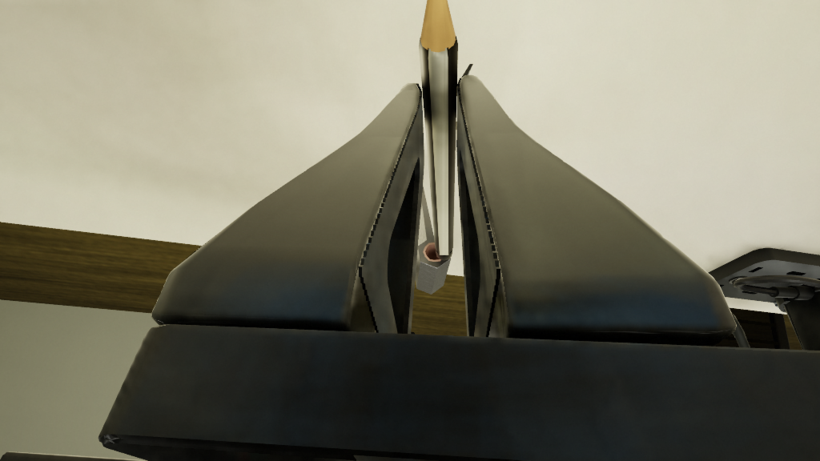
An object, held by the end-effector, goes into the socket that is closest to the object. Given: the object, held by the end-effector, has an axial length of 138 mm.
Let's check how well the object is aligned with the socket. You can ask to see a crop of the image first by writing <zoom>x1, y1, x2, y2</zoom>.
<zoom>400, 210, 500, 310</zoom>
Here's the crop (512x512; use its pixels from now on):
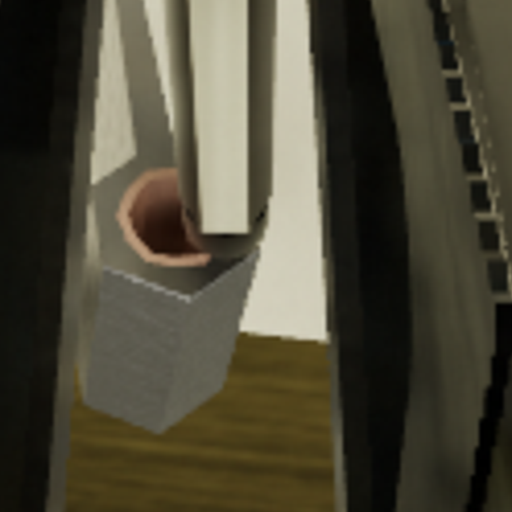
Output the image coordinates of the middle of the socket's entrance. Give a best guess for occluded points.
(175, 216)
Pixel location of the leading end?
(226, 224)
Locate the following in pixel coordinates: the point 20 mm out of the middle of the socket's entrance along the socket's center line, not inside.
(197, 106)
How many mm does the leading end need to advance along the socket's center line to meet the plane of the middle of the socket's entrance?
2 mm
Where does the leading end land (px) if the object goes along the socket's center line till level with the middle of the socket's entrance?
(223, 234)
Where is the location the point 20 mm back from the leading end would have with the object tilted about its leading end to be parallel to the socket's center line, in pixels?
(253, 113)
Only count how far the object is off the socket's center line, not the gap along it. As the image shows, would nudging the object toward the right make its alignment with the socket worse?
Yes
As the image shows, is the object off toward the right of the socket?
Yes
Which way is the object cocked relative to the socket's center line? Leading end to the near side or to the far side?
Far side
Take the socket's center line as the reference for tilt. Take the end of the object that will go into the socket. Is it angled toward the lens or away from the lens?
Away from the lens
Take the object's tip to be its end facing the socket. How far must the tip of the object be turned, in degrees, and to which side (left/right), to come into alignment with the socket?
6 degrees, left
